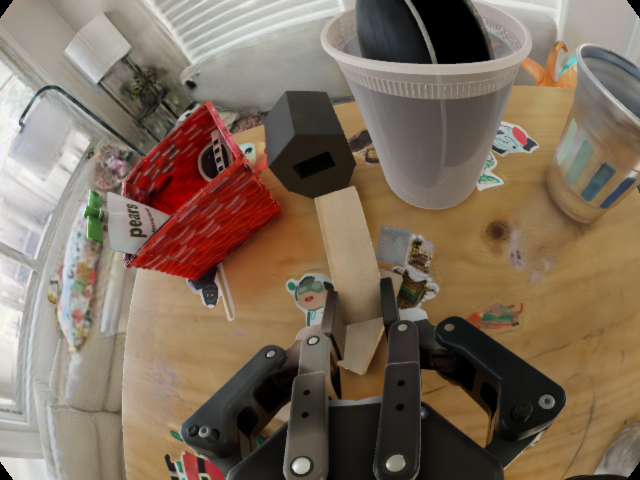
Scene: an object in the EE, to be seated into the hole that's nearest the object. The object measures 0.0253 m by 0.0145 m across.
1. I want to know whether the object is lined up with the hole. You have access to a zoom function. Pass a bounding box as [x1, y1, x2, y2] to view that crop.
[230, 60, 490, 320]
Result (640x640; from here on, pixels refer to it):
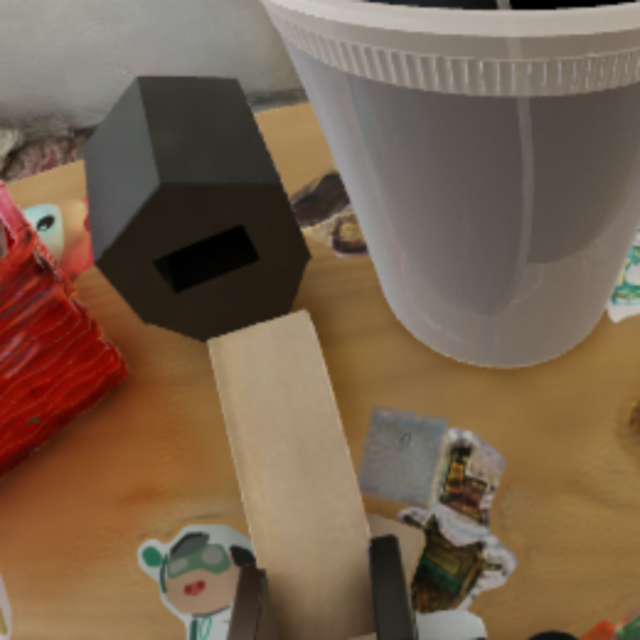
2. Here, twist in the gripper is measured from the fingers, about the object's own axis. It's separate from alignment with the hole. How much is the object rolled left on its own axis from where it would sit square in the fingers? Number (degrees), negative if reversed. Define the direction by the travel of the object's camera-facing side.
+1
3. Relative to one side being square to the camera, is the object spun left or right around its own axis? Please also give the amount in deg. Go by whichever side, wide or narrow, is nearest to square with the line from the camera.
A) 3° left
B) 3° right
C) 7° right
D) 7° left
D
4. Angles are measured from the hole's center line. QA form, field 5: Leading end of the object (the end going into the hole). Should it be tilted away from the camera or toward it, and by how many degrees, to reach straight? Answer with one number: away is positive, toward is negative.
12°
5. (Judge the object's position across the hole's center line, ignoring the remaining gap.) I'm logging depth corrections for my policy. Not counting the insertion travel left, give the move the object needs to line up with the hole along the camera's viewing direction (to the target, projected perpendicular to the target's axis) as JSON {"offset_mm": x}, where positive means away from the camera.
{"offset_mm": 2}
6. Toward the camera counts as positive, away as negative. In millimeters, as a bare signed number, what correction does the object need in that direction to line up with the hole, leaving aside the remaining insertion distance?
-2
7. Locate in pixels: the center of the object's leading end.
(262, 334)
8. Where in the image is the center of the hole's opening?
(207, 260)
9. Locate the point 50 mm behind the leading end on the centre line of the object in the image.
(311, 530)
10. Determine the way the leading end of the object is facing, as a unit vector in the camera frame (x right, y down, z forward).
[-0.20, -0.94, 0.28]
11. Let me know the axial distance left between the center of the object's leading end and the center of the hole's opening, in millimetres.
32 mm
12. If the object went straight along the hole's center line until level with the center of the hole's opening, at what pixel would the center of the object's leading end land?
(236, 246)
